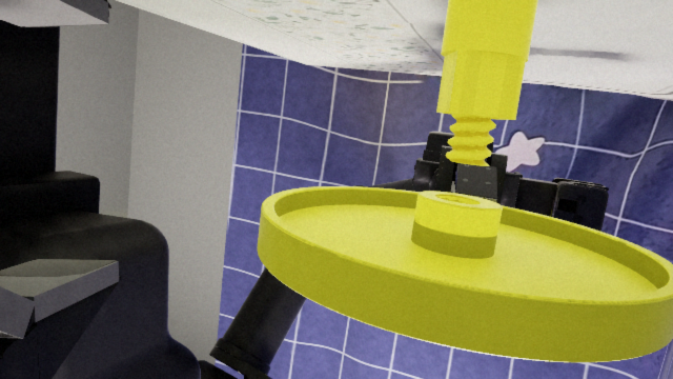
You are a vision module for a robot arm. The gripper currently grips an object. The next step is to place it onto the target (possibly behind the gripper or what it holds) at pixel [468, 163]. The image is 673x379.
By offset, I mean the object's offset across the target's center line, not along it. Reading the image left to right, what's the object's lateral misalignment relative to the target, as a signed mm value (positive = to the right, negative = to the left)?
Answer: -2 mm
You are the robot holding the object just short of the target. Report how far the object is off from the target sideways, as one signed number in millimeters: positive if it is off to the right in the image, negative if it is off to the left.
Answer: -2 mm
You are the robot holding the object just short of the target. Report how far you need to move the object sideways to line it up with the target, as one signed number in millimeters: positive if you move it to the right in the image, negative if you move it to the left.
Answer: +2 mm
